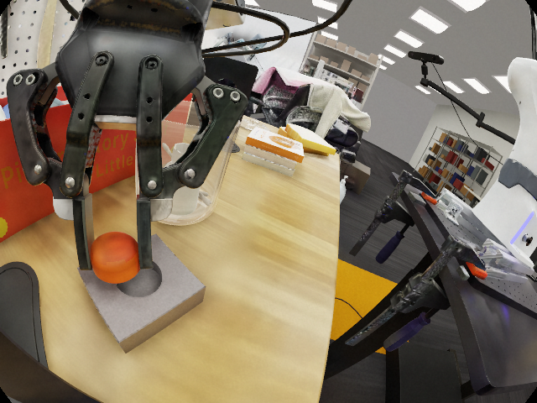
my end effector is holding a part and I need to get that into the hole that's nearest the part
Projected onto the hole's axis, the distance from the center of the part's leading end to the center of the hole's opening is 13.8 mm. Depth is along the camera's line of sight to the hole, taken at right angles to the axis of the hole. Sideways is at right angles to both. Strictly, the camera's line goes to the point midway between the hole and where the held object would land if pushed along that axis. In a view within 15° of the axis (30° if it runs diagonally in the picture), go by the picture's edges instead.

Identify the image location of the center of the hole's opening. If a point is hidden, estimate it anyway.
[138, 275]
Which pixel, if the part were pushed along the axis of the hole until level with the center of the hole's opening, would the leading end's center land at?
[120, 278]
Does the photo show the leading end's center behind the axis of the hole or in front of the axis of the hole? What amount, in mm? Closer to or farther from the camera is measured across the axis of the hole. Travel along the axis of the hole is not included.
0 mm
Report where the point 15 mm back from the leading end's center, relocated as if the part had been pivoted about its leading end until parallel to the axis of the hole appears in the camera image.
[113, 246]
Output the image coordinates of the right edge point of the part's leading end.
[141, 260]
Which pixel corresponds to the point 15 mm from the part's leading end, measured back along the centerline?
[112, 243]
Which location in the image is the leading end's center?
[117, 264]
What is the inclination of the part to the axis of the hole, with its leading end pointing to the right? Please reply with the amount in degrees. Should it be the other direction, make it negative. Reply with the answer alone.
0.2
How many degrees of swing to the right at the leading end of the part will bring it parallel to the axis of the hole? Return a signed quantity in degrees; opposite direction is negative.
-0.2
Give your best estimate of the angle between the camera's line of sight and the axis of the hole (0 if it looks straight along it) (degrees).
36.3°
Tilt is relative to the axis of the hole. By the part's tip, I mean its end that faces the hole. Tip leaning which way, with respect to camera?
Toward the camera.
